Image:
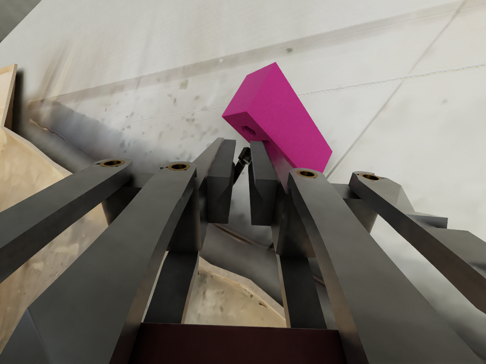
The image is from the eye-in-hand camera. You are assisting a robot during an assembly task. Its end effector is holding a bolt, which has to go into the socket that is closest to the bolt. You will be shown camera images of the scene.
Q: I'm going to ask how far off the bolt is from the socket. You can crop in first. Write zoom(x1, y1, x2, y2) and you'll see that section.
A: zoom(210, 80, 310, 180)
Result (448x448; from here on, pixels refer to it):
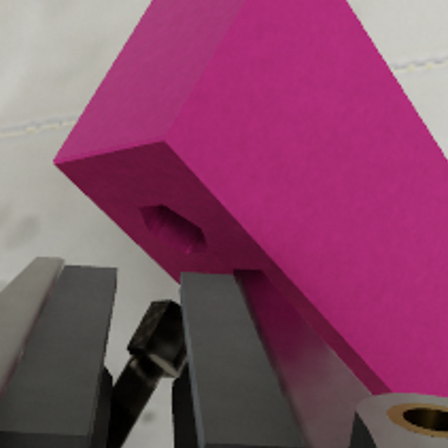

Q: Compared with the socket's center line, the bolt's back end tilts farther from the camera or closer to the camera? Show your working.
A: If it were straight, the bolt would be seen about 70° from end-on
It's seen about 67° from end-on
Its back end leans 70 - 67 = 3° closer to the camera, so its leading end points farther from the camera
Answer: closer

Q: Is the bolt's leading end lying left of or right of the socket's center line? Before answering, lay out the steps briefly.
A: Leading end at [178, 315], socket at [174, 230]
Gap along the axis ≈ 12.2 mm
Pushed straight in, it lands at [216, 248]
Its miss has a component of 45.4 px right
Scale that way ≈ 6.56 px/mm
Offset = 45.4 / 6.56 = 6.9 mm
Answer: right

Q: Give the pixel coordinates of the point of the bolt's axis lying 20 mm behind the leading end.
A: [115, 428]

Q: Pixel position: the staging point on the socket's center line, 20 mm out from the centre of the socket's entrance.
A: [111, 339]

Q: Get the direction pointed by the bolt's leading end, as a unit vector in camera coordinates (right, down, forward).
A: [0.46, -0.86, 0.23]

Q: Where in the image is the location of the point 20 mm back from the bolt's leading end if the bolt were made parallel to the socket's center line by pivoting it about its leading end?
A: [114, 430]
